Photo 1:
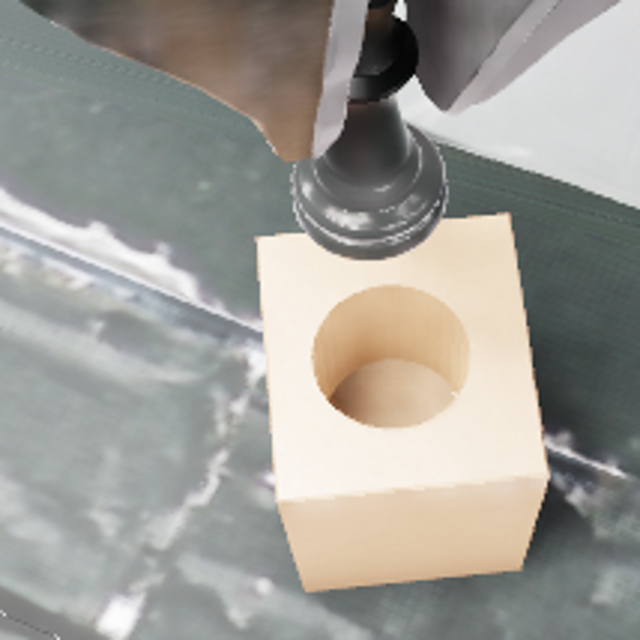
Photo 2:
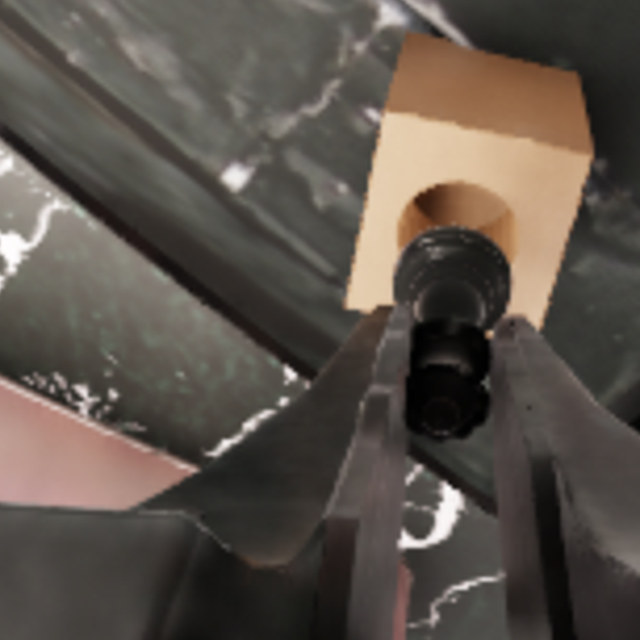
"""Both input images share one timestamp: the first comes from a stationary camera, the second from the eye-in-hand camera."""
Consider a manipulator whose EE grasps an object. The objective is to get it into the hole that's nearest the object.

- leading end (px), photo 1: (370, 199)
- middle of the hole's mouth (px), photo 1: (391, 355)
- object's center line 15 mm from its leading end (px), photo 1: (363, 116)
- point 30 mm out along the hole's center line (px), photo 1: (387, 246)
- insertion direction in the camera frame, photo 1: [0.00, 0.31, 0.95]
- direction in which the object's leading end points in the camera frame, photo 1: [0.02, 0.37, 0.93]
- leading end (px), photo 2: (452, 278)
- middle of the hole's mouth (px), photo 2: (457, 237)
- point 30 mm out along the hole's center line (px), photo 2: (450, 324)
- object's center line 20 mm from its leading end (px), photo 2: (447, 340)
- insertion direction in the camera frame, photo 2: [0.02, -0.48, 0.88]
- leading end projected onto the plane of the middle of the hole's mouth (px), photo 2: (459, 199)
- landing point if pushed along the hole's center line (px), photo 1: (376, 309)

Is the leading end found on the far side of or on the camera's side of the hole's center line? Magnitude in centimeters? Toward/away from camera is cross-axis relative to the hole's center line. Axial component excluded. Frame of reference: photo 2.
0.79 cm to the camera's side

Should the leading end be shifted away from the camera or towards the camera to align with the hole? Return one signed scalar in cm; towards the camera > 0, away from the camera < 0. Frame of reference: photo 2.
-0.79

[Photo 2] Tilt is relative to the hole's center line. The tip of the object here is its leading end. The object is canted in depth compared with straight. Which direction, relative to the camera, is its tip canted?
Away from the camera

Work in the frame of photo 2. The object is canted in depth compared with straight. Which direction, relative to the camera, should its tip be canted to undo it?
Toward the camera

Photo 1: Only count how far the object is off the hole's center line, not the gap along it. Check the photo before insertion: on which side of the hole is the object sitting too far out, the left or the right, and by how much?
The left, 1.9 mm
